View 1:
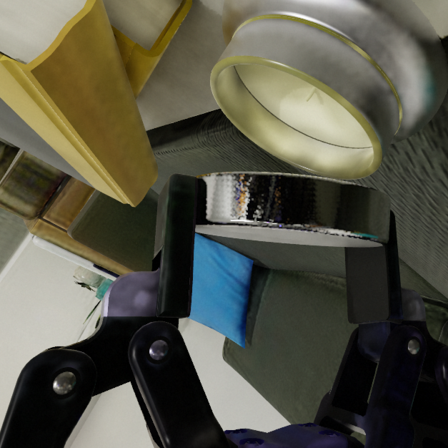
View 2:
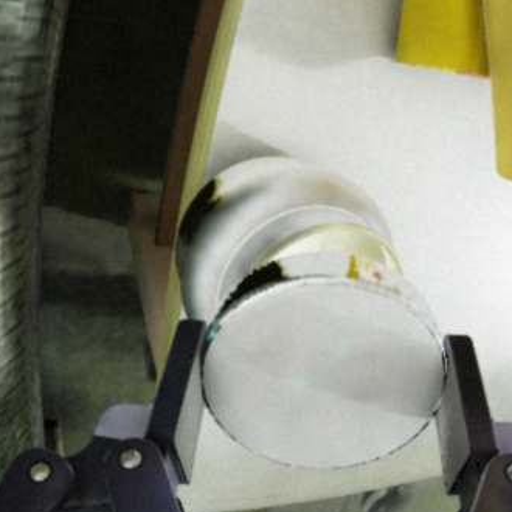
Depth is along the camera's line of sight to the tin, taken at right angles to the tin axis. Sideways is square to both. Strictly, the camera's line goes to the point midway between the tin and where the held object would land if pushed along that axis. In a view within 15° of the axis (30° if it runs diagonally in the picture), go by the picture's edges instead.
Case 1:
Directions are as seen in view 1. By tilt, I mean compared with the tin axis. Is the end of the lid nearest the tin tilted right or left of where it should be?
left

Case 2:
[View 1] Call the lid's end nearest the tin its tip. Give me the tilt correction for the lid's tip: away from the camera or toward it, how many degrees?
Away from the camera, 5°

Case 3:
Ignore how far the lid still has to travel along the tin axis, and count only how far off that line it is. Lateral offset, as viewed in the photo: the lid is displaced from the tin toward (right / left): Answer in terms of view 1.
Right

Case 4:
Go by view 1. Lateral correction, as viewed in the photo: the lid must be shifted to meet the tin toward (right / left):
Left

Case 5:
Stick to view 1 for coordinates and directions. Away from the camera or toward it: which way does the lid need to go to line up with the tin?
toward

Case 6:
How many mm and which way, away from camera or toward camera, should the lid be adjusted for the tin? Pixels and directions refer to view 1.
2.9 mm toward the camera.
